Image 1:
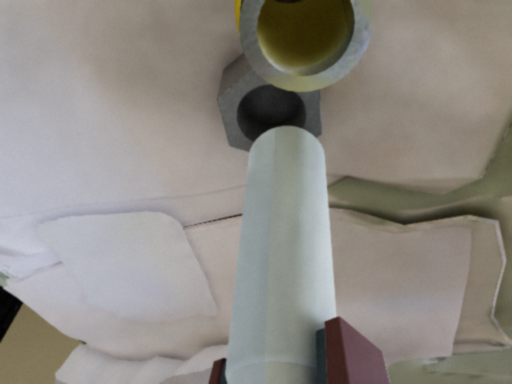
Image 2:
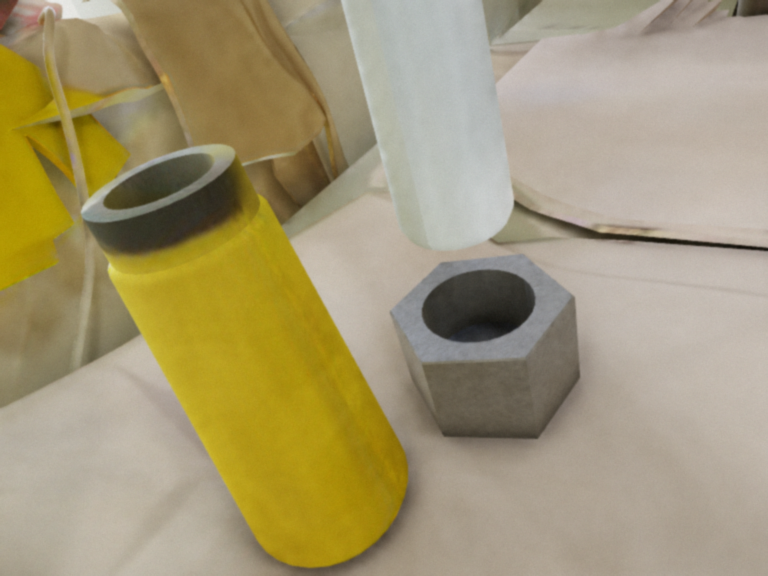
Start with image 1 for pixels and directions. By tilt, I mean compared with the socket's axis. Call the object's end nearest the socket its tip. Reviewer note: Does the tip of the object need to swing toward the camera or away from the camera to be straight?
The tip needs to swing 2.6° toward the camera.

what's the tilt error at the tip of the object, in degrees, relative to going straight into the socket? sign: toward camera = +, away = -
-2.6°

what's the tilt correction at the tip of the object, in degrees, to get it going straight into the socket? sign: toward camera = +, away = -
+2.6°

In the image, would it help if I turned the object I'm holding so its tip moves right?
No

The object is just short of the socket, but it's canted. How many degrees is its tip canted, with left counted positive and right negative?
-2.5°

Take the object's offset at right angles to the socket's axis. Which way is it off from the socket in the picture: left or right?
Right

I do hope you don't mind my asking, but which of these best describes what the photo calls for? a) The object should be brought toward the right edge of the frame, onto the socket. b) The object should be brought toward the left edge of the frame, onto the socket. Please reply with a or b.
b

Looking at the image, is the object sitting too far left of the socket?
No

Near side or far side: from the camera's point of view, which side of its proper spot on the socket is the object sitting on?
Far side

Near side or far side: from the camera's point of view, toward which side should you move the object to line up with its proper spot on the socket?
Near side

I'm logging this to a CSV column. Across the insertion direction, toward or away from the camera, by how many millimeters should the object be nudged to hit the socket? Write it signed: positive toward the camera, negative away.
5.6
